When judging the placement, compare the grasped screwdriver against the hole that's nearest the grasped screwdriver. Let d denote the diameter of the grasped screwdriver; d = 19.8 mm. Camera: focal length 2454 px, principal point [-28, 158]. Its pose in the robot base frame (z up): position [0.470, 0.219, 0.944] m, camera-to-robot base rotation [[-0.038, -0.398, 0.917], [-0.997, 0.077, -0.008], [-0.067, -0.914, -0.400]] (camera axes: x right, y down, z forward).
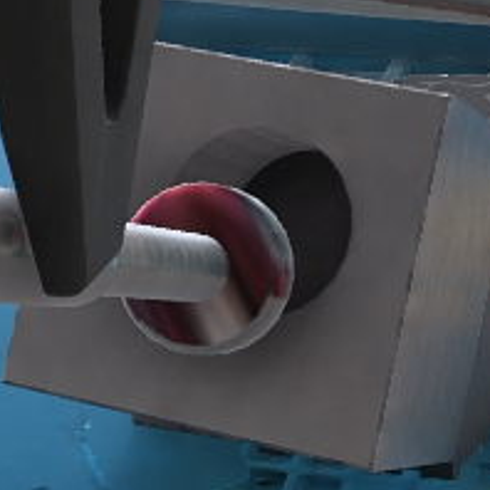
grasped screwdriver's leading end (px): [212, 269]
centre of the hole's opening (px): [256, 221]
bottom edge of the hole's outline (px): [257, 319]
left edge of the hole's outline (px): [163, 224]
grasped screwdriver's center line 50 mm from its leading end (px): [81, 255]
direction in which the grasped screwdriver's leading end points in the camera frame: [0.35, 0.07, 0.93]
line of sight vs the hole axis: 15°
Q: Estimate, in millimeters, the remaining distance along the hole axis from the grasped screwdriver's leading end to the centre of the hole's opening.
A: Unclear when looking along the axis: roughly 0 to 12 mm. A look from the side would settle it.
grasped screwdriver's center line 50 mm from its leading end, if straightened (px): [79, 245]
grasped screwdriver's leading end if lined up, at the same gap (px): [246, 219]
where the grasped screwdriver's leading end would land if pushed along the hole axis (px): [223, 271]
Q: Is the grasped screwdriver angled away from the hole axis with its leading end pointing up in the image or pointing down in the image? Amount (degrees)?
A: up, 1°
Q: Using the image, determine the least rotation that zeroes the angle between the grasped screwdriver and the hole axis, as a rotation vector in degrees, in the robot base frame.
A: [0, 1, 0]
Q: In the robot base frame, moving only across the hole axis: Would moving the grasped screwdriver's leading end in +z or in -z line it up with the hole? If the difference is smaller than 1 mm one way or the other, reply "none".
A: +z
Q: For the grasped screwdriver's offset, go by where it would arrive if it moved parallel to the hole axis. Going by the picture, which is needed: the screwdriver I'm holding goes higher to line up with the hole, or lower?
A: higher
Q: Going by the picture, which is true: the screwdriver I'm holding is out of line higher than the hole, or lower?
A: lower
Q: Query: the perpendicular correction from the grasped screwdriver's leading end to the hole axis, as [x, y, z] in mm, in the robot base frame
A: [1.4, -4.3, 5.6]
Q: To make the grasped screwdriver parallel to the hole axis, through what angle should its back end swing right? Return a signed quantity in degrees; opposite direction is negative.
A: 0
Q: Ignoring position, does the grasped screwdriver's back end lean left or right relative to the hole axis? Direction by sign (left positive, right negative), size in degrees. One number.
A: 0
